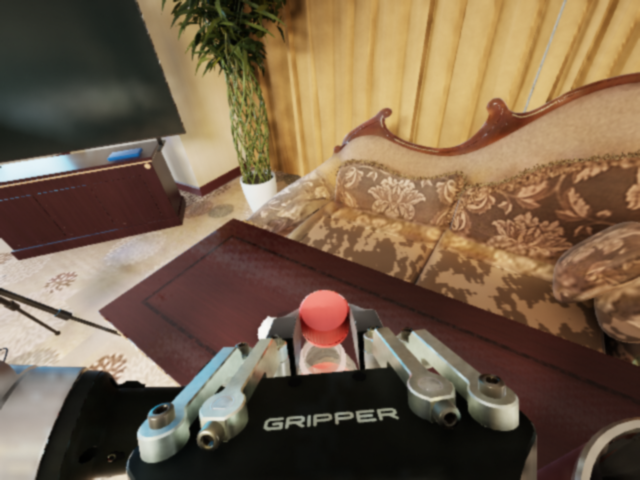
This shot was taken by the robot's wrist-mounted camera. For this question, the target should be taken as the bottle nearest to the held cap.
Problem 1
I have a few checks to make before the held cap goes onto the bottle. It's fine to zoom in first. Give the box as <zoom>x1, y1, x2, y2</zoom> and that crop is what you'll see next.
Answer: <zoom>220, 290, 360, 430</zoom>
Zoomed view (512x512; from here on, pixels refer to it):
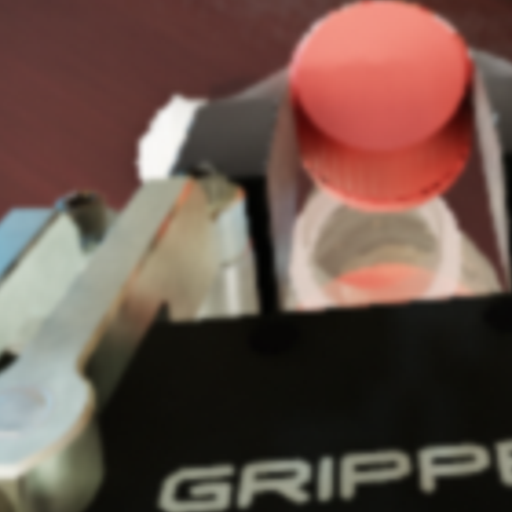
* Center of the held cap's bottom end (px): (384,126)
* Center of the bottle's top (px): (374,248)
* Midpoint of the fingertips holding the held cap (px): (381,73)
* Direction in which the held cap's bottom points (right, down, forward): [0.05, 0.72, 0.69]
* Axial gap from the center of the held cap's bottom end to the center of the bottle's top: 30.7 mm
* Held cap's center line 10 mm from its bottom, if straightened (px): (380,91)
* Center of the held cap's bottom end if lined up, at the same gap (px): (362,156)
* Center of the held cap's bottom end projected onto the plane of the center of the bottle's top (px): (394,219)
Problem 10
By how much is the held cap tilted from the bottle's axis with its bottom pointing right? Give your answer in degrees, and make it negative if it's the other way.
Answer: -1
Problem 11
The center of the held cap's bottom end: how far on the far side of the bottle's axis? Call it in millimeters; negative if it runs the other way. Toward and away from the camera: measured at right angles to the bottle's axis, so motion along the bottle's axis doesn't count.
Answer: +5.4
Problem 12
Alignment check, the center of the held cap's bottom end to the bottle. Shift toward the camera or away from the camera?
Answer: Toward
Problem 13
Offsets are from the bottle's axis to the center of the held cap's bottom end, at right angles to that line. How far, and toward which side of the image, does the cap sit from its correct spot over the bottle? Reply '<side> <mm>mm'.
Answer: right 4.4mm
